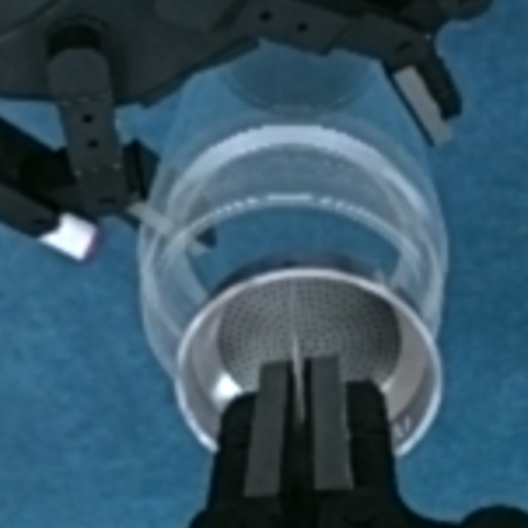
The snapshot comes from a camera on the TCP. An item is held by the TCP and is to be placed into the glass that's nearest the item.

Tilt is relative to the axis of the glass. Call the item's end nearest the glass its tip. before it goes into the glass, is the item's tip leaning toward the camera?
no

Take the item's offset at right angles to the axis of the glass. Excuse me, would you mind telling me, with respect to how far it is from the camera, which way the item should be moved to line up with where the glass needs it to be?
Nearer the camera

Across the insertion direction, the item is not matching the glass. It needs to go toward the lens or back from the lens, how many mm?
Toward the lens, 2.3 mm.

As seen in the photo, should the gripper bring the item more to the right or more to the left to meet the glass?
It should bring it more to the left.

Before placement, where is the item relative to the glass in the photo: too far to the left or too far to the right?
It's too far to the right.

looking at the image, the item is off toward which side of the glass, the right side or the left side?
the right side
